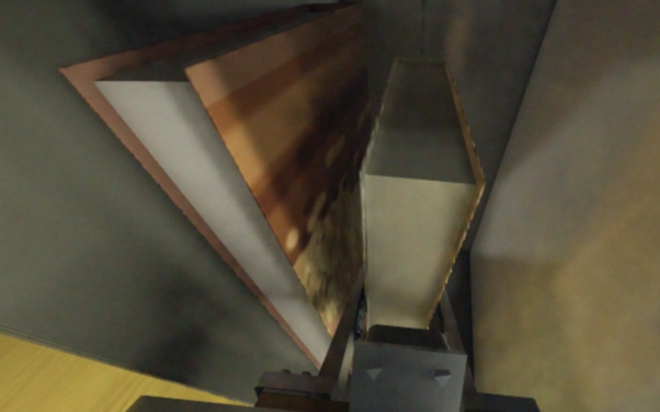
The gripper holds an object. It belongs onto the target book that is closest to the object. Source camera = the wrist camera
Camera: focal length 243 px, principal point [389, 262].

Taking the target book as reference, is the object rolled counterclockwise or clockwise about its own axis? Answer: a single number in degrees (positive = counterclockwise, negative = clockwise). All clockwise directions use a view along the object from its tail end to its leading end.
-1

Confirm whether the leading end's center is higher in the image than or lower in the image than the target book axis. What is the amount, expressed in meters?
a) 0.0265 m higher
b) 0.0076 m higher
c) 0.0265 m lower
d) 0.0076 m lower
d

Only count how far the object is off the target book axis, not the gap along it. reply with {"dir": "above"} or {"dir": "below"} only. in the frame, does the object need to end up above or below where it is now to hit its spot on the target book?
{"dir": "above"}

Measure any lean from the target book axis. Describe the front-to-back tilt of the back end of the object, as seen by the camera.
Leaning away from the camera

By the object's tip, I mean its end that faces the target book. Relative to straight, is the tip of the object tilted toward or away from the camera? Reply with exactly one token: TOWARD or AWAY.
TOWARD

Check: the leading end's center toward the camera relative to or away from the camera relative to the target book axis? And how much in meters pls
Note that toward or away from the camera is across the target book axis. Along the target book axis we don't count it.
Can't tell exactly from this view: somewhere between 0.0060 m away and 0.0210 m away. A closer look or another angle would help.

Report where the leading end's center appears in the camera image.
[379, 244]

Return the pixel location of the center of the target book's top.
[357, 233]

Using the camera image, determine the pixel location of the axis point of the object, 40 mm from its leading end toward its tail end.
[423, 248]

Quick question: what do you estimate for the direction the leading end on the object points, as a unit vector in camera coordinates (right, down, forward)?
[-1.00, -0.10, 0.01]

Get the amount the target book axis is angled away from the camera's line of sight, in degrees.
74 degrees

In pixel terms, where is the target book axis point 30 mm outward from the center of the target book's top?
[390, 236]

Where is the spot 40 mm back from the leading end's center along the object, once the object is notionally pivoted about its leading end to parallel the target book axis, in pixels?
[423, 248]

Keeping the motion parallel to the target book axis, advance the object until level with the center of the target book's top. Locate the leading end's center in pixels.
[359, 242]
